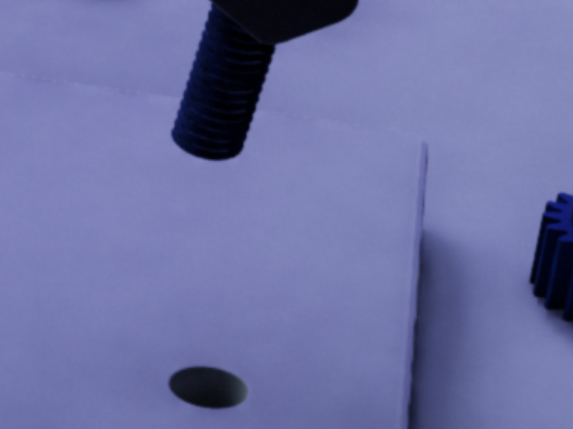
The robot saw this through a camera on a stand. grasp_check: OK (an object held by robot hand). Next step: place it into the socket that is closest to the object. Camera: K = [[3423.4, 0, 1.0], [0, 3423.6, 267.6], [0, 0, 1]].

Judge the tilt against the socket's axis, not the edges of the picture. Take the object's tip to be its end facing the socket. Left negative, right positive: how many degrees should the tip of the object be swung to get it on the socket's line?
8°
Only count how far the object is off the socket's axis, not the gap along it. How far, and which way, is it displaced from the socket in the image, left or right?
4 mm left
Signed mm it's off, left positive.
4 mm
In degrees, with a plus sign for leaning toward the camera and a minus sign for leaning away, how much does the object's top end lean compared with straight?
+5°
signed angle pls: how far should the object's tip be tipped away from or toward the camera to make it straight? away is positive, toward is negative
-5°
